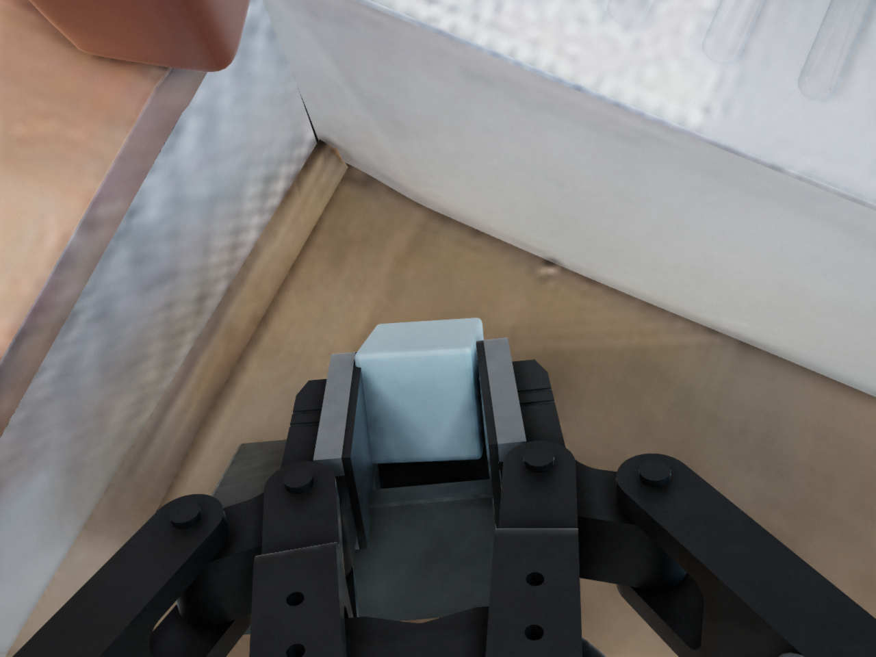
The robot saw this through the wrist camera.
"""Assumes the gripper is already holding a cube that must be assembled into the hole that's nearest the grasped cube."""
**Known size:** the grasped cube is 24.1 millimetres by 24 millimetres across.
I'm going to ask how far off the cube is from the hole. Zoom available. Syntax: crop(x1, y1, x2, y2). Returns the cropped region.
crop(330, 300, 600, 570)
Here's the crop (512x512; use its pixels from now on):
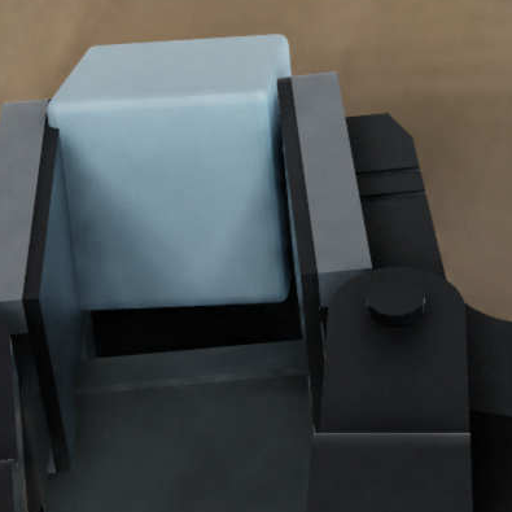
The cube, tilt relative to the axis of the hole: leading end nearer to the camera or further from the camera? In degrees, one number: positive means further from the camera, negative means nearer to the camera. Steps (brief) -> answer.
Leading end at (193, 267)
20 mm back along its center line: (175, 100)
If it were straight, that would be at (176, 100)
The difference has a component of 0.3 px nearer to the camera
At about 2.43 px/mm, that's 0.3 / 2.43 = 0.1 mm
Its tail end leans asin(0.1 / 20) = 0° that way
=> 0
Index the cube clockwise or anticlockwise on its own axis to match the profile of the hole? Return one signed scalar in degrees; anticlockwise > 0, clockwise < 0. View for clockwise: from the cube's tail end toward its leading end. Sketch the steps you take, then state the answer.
Across its leading end, its midline runs from (91, 272) to (297, 263)
Matched to the hole, that would run from (89, 277) to (298, 258)
So it's rolled about 8° clockwise
=> +8
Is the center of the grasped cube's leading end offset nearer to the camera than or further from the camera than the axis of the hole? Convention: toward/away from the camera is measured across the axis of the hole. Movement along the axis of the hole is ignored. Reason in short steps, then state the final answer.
Leading end at (193, 267), hole at (194, 301)
Gap along the axis ≈ 2.8 mm
Pushed straight in, it lands at (196, 290)
Its miss has a component of 11.0 px further from the camera
Scale that way ≈ 3.33 px/mm
Offset = 11.0 / 3.33 = 3.3 mm
=> Further
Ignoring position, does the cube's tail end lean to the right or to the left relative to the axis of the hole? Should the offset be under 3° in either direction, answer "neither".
neither
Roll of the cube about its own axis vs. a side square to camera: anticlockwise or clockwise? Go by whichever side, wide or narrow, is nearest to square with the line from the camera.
Clockwise
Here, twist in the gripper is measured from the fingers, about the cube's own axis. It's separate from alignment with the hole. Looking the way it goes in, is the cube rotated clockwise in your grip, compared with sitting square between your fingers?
Yes
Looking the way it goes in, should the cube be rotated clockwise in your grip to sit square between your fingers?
No
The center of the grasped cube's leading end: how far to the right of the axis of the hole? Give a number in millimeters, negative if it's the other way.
+0.3
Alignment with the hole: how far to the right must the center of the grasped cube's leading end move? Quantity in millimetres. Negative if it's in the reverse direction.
-0.3
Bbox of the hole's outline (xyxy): [71, 249, 318, 360]
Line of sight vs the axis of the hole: 68°
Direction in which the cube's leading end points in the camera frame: [0.10, 0.96, 0.25]
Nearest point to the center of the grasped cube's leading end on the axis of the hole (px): (192, 278)
